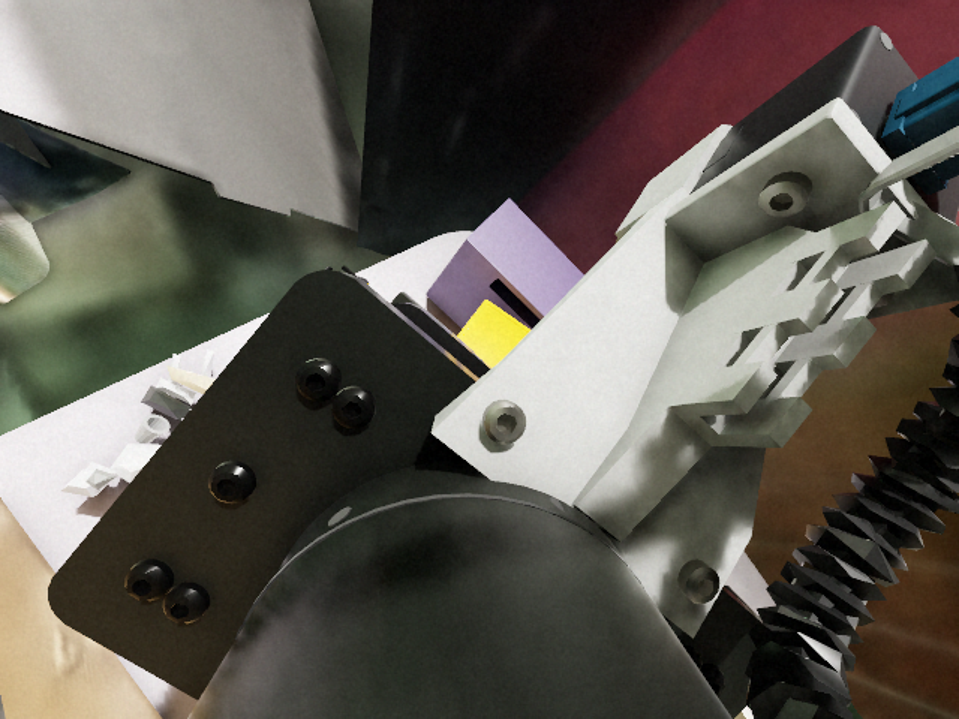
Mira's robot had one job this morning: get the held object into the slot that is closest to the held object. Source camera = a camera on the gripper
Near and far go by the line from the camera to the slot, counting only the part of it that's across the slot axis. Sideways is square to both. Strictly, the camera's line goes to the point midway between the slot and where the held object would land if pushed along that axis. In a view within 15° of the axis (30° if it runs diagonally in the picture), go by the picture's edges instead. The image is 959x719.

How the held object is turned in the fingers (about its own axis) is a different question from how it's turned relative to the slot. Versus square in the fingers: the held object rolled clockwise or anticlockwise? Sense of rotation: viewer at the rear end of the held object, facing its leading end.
Anticlockwise
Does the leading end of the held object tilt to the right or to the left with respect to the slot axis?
Left
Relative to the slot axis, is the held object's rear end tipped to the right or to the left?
Right
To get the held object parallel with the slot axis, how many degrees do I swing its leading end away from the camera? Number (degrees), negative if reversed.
1
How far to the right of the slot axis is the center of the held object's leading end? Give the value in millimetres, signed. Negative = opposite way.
-0.1
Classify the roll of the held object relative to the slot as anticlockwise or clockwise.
Anticlockwise
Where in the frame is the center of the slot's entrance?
[524, 313]
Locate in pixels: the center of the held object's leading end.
[517, 322]
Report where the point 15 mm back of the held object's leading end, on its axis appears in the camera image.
[502, 343]
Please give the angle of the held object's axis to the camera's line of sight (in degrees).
53°
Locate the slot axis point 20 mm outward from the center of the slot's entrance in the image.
[504, 339]
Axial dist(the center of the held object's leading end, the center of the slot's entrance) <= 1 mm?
No
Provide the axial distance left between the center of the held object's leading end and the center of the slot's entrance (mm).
7.2 mm
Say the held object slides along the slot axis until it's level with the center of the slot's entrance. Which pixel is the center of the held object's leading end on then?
[524, 313]
